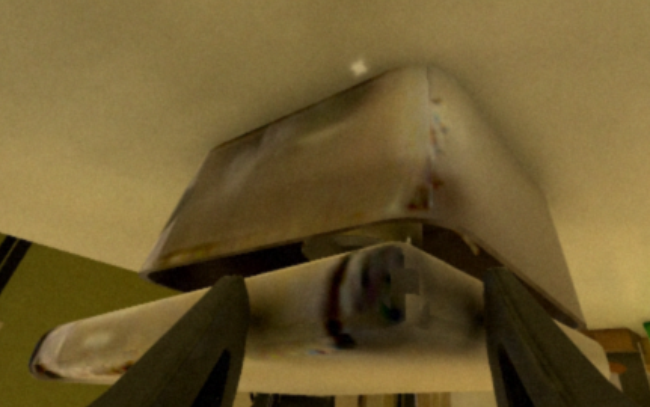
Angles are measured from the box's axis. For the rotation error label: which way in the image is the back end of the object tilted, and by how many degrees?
Right, 5°
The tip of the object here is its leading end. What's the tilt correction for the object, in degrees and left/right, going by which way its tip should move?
5° right
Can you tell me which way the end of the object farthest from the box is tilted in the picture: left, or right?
Right
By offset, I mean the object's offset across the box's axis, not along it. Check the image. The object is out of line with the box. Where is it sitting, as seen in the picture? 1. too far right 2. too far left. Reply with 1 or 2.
2
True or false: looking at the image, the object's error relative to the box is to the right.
False
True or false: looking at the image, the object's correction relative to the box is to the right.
True
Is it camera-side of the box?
Yes.
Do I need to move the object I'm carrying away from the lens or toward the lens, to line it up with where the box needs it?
I need to move it away from the lens.
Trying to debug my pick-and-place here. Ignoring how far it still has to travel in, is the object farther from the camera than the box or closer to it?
Closer
